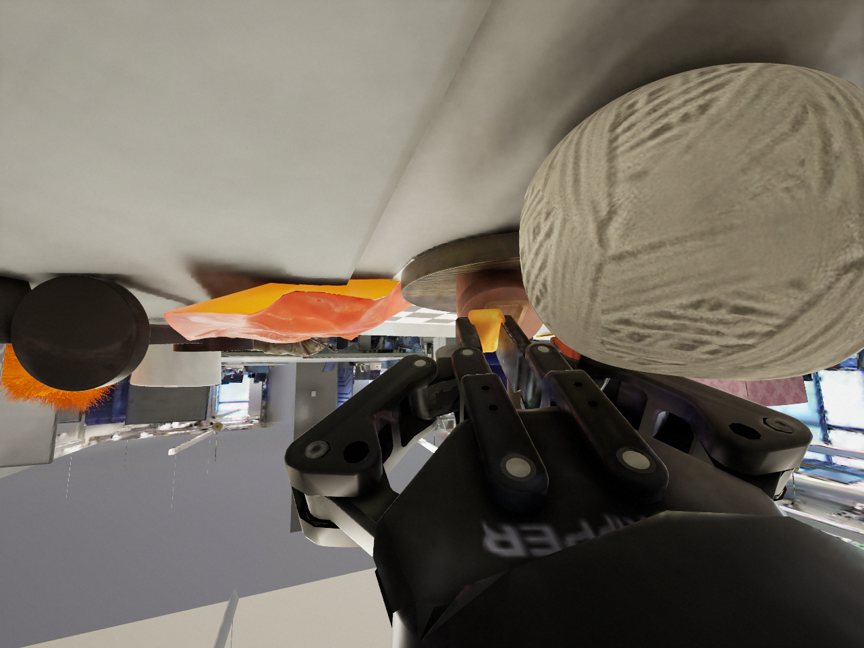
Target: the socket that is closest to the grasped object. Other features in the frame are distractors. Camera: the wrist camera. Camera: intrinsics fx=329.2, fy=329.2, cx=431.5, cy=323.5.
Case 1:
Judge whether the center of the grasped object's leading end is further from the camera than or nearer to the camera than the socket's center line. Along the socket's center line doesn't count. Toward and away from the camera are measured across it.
Nearer
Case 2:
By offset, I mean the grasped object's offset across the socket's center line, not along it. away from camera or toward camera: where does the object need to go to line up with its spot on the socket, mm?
away from camera, 10 mm
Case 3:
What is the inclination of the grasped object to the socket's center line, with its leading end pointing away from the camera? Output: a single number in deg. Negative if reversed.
6
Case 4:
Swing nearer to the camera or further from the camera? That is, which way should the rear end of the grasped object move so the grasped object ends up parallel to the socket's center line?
Further
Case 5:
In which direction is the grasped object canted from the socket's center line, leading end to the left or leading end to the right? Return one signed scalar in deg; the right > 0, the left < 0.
-3
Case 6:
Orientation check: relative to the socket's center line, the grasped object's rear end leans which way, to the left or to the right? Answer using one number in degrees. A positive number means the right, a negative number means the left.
3
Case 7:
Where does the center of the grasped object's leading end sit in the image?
(481, 324)
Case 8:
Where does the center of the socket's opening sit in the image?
(501, 321)
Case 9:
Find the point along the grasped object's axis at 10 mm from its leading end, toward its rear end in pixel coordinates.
(484, 336)
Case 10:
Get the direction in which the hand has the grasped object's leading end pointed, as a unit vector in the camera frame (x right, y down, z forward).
[-0.04, -0.60, 0.80]
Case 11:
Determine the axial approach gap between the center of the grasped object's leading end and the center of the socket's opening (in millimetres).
9 mm
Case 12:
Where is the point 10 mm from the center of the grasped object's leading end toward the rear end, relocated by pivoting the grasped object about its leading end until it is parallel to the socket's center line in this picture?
(484, 338)
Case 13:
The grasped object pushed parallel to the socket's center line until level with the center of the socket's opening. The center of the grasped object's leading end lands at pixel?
(479, 312)
